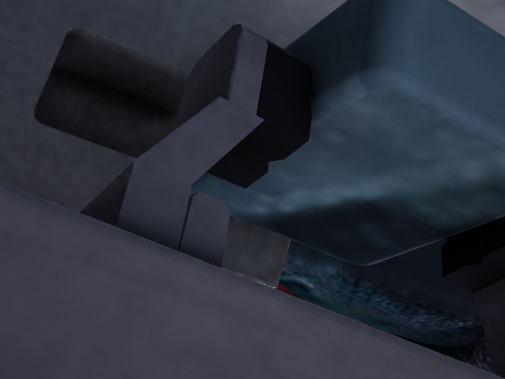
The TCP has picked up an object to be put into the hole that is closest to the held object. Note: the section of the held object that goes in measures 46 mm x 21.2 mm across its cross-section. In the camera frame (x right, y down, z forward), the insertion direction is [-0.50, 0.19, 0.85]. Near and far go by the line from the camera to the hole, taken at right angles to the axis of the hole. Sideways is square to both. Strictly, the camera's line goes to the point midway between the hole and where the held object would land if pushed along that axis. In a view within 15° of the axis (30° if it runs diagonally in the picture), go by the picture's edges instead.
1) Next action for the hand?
Swing the object's back end 6° toward the bottom of the picture and 14° to the near side, pivoting on its leading end. Move the object 27.8 mm toward the top of the picture and 11.3 mm to the near side. Then guide it straight in.
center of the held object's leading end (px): [284, 192]
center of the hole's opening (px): [156, 112]
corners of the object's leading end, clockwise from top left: [205, 110], [369, 186], [358, 269], [181, 199]
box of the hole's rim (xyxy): [29, 23, 266, 195]
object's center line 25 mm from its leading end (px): [354, 153]
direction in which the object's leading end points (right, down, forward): [-0.63, 0.36, 0.69]
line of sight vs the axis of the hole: 18°
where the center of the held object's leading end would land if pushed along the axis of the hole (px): [251, 201]
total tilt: 15°
